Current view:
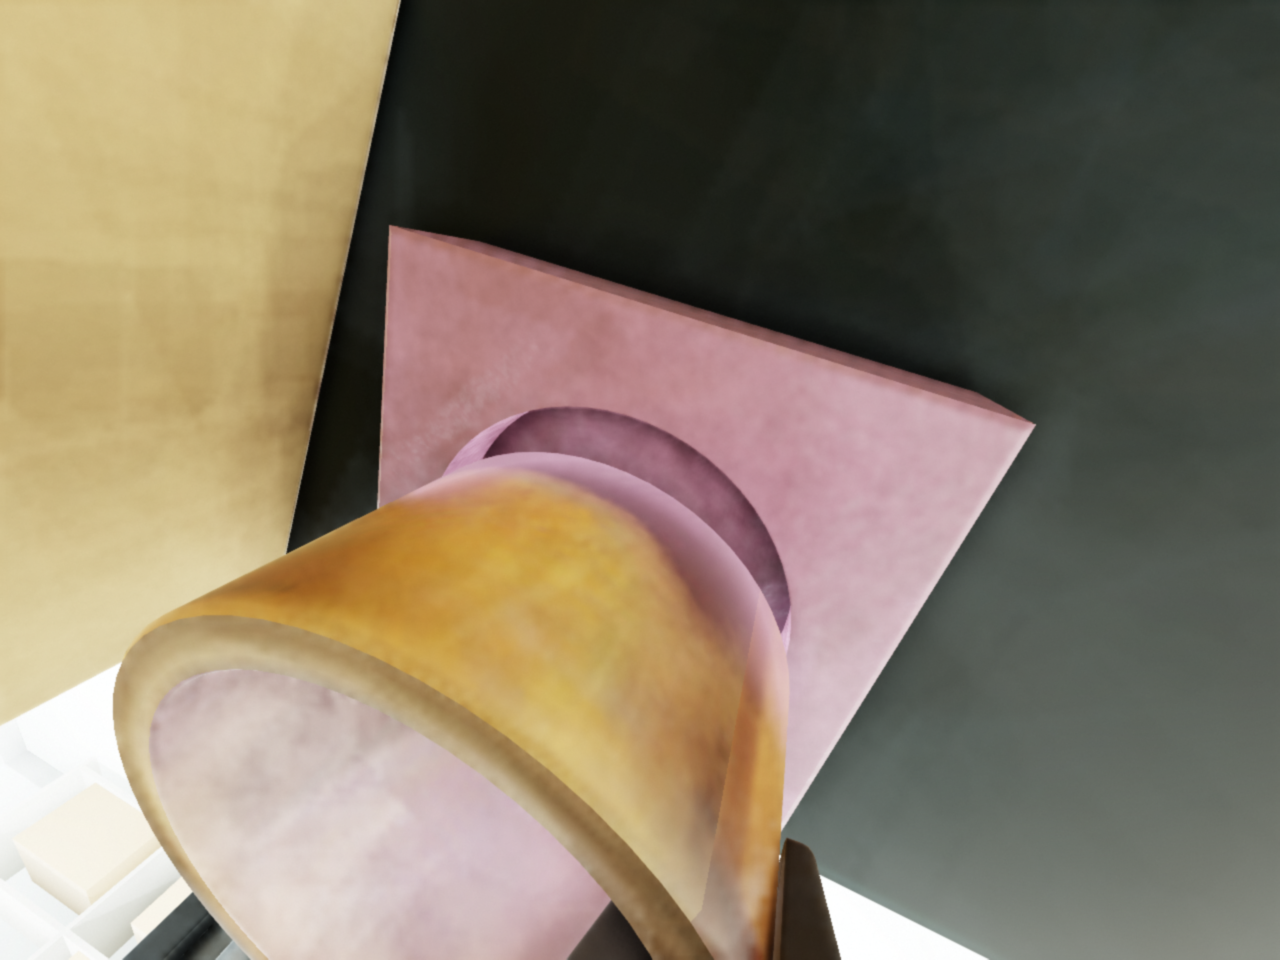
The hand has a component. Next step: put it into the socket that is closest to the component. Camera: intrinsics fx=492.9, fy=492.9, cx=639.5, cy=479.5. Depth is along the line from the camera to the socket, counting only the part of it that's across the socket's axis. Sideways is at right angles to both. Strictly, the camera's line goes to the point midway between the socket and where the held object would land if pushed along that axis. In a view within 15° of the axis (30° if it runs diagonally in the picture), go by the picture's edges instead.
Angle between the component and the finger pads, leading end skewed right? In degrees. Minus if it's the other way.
-3

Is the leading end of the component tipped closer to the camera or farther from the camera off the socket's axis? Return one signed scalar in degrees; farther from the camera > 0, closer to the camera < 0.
-1

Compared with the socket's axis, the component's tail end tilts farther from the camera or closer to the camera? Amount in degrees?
Farther, 1°

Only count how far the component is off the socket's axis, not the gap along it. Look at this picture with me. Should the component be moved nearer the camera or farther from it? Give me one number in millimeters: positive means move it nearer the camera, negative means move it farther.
+2.9 mm

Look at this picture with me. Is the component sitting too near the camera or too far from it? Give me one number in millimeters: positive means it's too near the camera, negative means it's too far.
-2.9 mm
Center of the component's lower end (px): (569, 653)
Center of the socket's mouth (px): (588, 598)
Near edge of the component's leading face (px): (681, 500)
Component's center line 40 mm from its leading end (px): (429, 858)
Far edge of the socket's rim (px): (514, 704)
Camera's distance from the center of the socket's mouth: 11.2 cm
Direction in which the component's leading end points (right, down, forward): [0.31, -0.34, 0.89]

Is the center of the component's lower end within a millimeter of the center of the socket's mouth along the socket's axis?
No
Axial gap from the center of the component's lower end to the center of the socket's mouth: 12.9 mm
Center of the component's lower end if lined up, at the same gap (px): (562, 634)
